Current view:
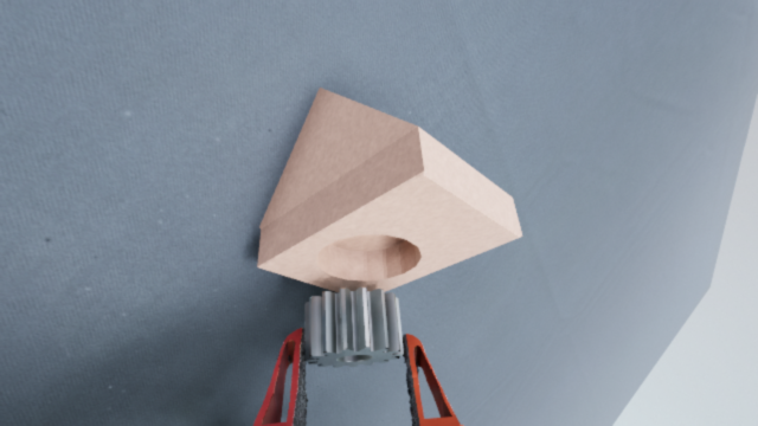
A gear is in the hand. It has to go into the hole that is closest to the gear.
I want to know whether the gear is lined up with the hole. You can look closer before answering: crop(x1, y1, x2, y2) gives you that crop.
crop(260, 180, 460, 380)
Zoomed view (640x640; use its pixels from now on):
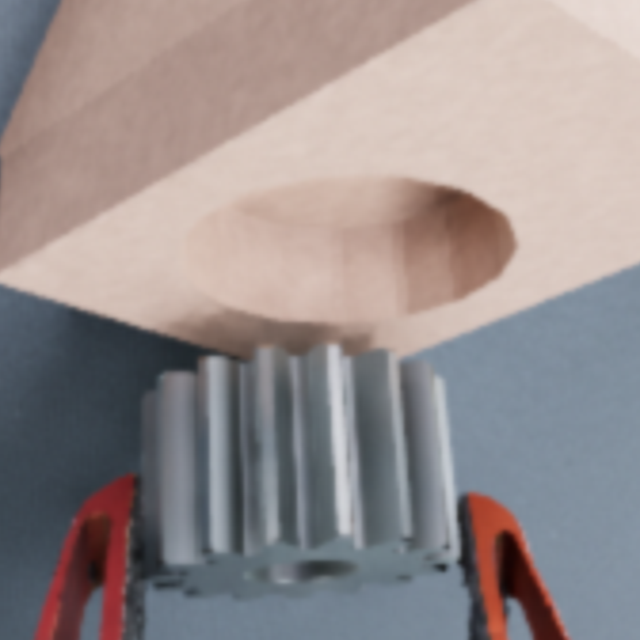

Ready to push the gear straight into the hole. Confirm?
Not yet. Swing the gear's rear end 3 degrees towards the camera, pivoting on its leading end. Move the gear 8.0 mm right and 28.8 mm towards the camera. Then guide it straight in.
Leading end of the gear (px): (294, 391)
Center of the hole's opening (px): (348, 256)
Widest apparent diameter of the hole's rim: 339 px
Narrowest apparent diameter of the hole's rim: 146 px
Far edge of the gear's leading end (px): (298, 431)
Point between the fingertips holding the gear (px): (300, 488)
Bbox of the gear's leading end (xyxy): [143, 342, 440, 432]
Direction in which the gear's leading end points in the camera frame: [-0.08, -0.88, 0.47]
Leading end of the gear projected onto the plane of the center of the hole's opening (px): (293, 345)
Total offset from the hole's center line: 29.8 mm
